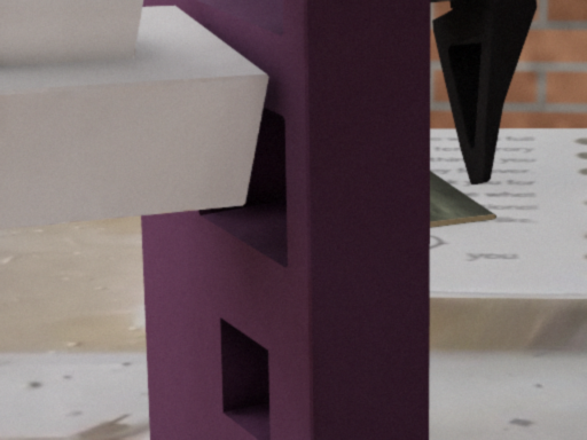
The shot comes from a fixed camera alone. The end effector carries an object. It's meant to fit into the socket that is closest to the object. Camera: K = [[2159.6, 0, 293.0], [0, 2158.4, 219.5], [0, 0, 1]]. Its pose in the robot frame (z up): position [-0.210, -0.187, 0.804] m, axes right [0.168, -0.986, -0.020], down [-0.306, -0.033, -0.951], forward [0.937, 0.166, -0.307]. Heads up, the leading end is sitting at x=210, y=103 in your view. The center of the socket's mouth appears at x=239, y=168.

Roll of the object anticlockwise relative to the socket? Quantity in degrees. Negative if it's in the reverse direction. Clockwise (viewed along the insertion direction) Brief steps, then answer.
Across its leading end, its midline runs from x=199, y=167 to x=222, y=38
Matched to the socket, that would run from x=206, y=171 to x=215, y=34
So it's rolled about 11° clockwise
Final answer: -11

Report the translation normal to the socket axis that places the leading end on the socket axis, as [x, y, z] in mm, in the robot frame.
[-2.7, -2.1, -17.0]

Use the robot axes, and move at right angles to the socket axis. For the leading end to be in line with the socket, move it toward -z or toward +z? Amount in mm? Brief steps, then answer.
Move toward the bottom of the picture ≈ 17.2 mm, along [-0.23, -0.18, -0.95]
Move further from the camera ≈ 1.8 mm, along [0.75, 0.59, -0.30]
z: 17.2 × -0.95 + 1.8 × -0.3 = -16.9 mm
Final answer: -z, 16.9 mm

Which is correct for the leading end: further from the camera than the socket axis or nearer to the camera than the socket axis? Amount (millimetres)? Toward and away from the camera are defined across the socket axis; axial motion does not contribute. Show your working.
Leading end at x=210, y=103, socket at x=239, y=168
Gap along the axis ≈ 5.8 mm
Pushed straight in, it lands at x=231, y=100
Its miss has a component of 3.0 px nearer to the camera
Scale that way ≈ 1.7 px/mm
Offset = 3.0 / 1.7 = 1.8 mm
Final answer: Nearer, 1.8 mm

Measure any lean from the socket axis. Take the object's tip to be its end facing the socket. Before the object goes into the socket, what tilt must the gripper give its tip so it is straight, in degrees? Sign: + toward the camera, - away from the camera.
+7°

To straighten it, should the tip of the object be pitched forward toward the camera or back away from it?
The tip should be pitched forward toward the camera.

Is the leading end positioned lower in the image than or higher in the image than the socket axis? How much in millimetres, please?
Higher, 17.2 mm

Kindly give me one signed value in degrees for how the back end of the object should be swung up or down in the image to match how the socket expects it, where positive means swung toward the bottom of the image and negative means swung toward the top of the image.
+4°

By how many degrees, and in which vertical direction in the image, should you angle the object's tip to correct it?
4° up

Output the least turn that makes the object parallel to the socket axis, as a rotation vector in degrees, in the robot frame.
[-5, -4, -5]
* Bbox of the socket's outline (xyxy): [194, 73, 287, 269]
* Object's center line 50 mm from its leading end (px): x=31, y=116
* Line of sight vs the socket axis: 65°
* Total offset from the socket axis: 17.3 mm
